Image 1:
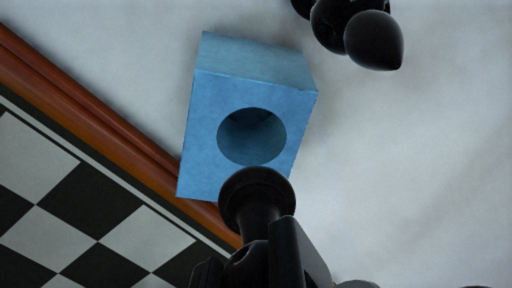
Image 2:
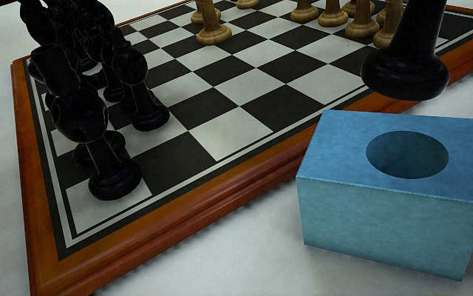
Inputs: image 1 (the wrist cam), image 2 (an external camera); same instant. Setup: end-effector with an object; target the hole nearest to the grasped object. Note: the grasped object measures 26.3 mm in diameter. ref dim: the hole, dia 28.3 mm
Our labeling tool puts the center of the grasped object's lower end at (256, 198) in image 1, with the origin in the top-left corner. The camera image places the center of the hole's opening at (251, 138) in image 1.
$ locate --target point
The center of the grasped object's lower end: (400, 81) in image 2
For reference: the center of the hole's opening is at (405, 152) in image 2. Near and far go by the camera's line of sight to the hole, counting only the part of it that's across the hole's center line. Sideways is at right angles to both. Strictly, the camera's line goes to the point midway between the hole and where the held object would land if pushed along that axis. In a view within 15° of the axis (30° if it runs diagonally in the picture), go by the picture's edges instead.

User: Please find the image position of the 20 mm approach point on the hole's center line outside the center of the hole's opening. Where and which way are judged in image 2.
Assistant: (411, 108)

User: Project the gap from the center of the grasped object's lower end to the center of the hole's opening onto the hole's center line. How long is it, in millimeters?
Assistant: 31 mm

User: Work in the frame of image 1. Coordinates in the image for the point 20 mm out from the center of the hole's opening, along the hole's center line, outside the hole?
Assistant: (253, 168)

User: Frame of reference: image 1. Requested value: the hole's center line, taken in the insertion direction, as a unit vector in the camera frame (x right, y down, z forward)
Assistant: [-0.05, -0.56, 0.83]

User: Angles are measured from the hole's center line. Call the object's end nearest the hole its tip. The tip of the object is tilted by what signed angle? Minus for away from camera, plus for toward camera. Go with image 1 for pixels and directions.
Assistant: -11°

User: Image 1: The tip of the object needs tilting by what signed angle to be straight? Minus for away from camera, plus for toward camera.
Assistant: +11°

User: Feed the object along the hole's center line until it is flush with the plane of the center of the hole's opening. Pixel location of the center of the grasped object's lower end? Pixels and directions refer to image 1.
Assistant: (252, 147)

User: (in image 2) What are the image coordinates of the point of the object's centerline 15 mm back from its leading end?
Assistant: (415, 36)

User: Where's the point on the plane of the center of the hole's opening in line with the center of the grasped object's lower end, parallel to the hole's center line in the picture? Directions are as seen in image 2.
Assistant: (393, 154)

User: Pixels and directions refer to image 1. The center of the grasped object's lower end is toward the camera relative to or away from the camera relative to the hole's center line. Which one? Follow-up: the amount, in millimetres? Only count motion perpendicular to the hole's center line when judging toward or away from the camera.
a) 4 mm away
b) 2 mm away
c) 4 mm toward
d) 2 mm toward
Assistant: a

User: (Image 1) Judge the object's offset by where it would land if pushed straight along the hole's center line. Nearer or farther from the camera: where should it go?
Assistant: nearer

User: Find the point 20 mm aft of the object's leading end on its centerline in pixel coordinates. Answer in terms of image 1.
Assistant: (259, 233)

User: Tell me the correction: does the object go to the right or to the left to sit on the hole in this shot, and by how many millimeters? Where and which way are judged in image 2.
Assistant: To the right, 4 millimeters

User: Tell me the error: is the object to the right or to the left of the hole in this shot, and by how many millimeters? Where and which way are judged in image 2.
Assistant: To the left, 4 millimeters
